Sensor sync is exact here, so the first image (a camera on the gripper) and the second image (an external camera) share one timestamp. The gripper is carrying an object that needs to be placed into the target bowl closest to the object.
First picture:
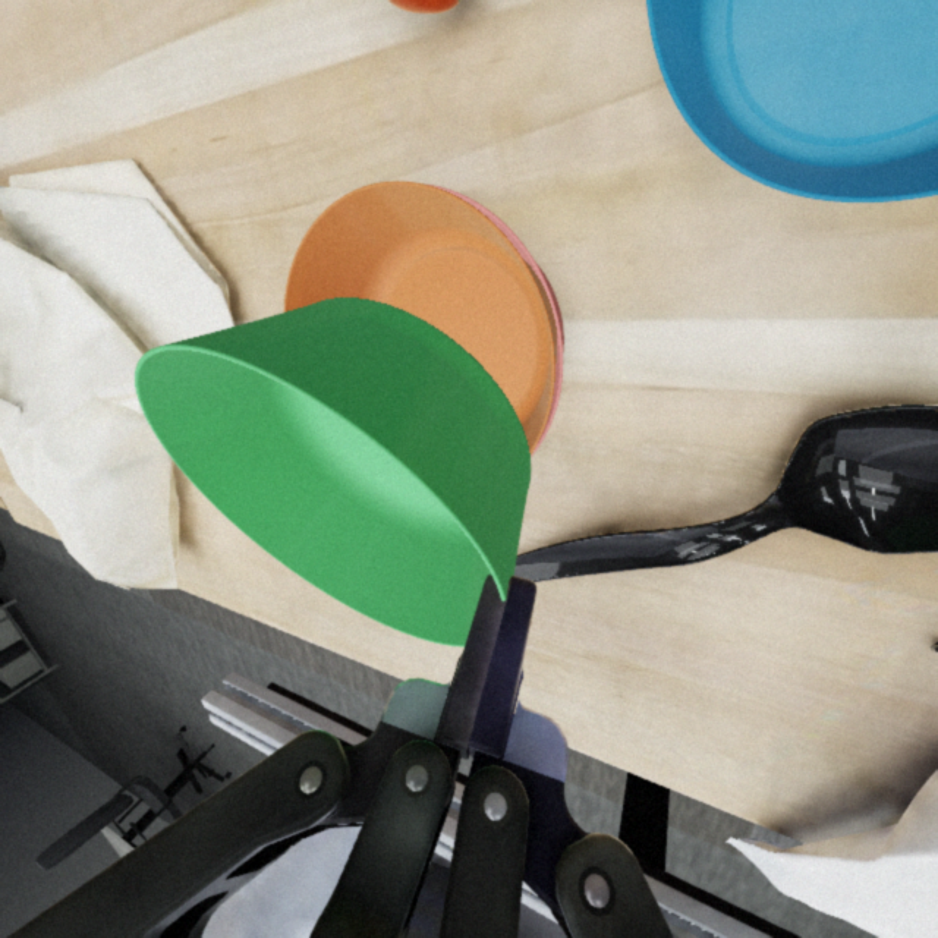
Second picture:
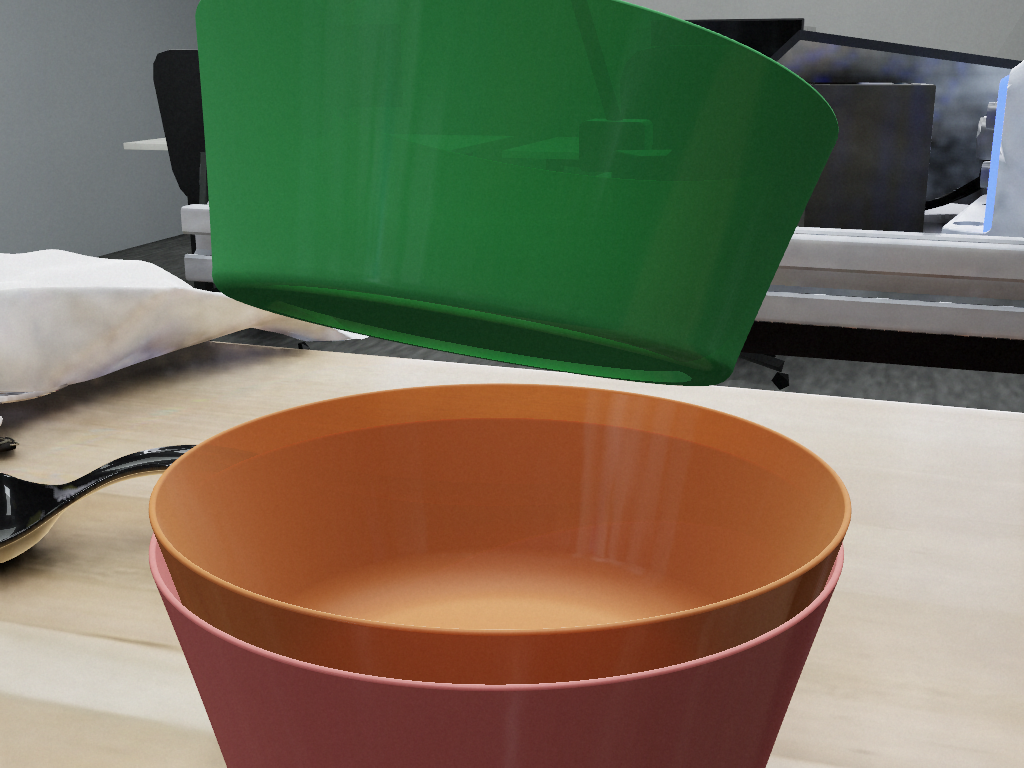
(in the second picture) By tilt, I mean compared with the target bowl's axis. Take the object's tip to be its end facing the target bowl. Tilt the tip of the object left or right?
Right

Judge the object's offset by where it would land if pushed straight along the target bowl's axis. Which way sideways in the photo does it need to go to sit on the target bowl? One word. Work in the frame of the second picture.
right

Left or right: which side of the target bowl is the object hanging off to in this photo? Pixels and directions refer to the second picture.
left

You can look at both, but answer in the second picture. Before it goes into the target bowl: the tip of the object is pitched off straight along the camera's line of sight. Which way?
Toward the lens

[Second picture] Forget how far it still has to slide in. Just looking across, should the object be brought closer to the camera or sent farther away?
closer

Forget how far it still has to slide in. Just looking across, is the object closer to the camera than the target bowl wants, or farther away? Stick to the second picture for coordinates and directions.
farther away

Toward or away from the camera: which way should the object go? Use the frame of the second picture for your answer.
Toward the camera
